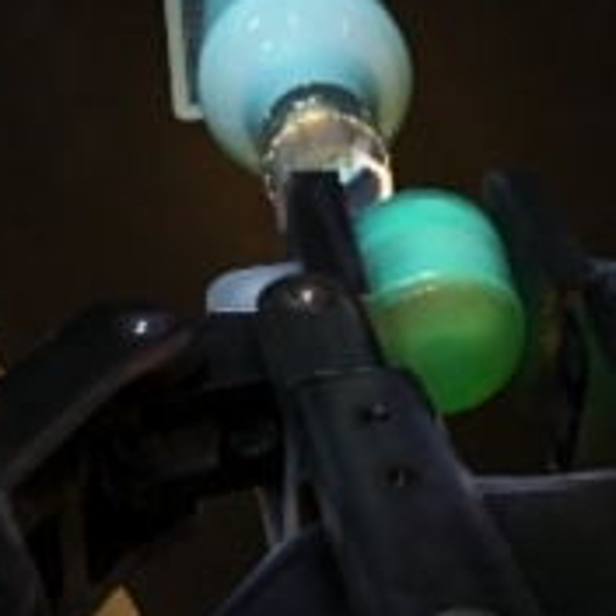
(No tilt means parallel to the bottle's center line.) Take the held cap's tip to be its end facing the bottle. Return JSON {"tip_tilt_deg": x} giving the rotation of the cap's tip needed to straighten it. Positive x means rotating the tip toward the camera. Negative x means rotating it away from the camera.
{"tip_tilt_deg": -8}
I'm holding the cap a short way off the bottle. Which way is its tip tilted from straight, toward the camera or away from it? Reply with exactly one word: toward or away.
toward
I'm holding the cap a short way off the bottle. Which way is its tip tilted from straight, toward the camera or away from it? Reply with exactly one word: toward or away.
toward
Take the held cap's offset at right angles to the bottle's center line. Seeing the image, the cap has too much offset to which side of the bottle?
The right
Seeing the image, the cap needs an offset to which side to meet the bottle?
The left
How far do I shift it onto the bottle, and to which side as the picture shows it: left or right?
10 mm to the left
